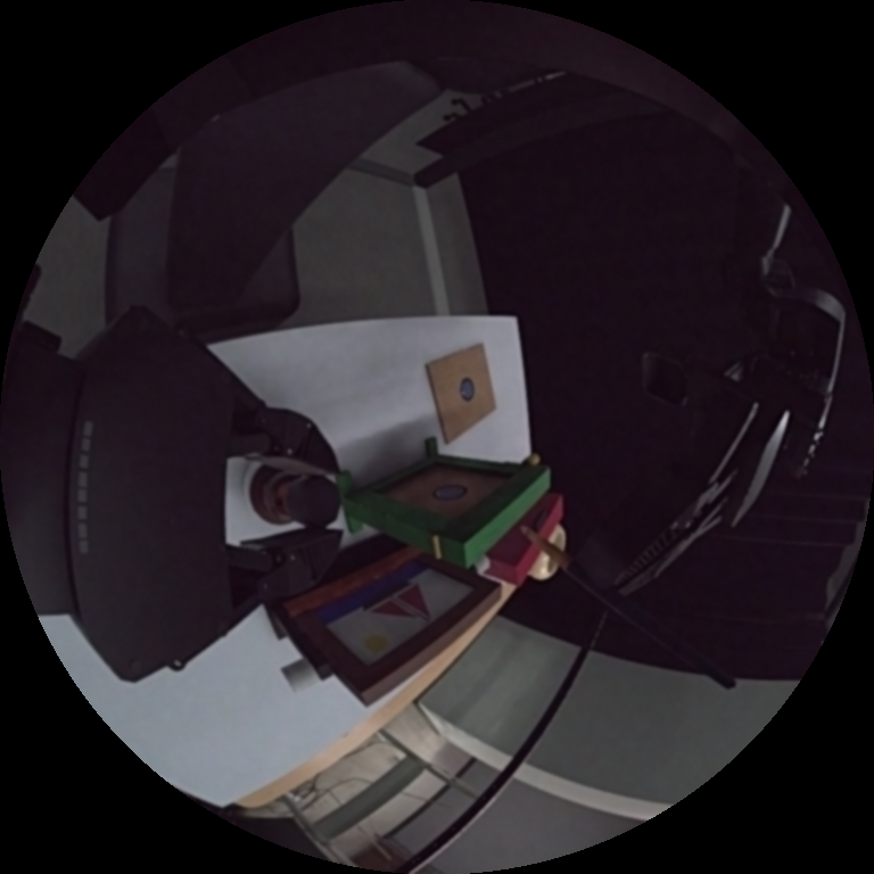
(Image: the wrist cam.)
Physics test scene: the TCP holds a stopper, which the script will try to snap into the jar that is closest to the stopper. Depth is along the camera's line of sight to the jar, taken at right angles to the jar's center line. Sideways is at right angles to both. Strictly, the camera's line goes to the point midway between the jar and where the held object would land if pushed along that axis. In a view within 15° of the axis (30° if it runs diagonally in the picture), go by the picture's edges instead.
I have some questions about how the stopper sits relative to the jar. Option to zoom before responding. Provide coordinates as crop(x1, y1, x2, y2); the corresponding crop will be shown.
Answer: crop(240, 460, 360, 580)
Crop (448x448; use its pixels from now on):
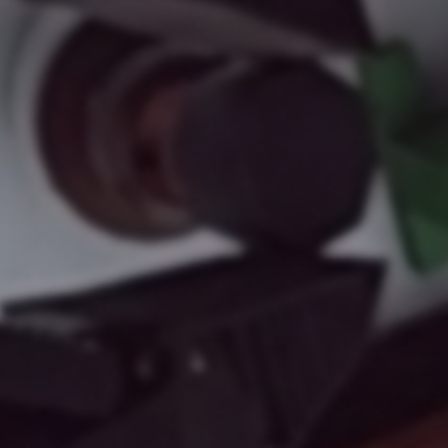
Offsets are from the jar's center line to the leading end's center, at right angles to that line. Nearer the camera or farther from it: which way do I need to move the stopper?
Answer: Farther from it.
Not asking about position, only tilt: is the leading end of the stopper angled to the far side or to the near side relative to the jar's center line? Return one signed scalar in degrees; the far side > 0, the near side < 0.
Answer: -8
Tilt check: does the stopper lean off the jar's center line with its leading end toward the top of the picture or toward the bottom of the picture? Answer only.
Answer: down
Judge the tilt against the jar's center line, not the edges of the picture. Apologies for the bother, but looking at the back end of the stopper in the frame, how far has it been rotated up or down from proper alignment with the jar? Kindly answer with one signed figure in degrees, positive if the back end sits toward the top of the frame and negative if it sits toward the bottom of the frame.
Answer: +20°
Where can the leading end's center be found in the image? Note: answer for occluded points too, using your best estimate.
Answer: (202, 154)
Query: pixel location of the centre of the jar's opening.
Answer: (193, 143)
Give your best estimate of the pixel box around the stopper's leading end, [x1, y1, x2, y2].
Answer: [157, 97, 244, 211]
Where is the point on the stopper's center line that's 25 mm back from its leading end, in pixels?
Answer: (297, 156)
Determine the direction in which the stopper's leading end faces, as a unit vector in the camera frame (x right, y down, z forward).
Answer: [-0.91, 0.13, 0.40]
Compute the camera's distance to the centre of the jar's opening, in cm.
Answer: 21.6 cm
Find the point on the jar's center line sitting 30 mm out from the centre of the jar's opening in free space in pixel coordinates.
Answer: (258, 186)
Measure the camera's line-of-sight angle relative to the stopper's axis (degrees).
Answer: 38 degrees
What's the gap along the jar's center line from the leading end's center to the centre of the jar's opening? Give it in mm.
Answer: 10.4 mm
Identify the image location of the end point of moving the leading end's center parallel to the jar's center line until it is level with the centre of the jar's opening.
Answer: (182, 140)
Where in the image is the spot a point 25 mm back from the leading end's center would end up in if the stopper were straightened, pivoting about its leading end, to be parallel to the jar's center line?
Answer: (260, 192)
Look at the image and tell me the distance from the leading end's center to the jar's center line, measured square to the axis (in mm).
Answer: 2.3 mm
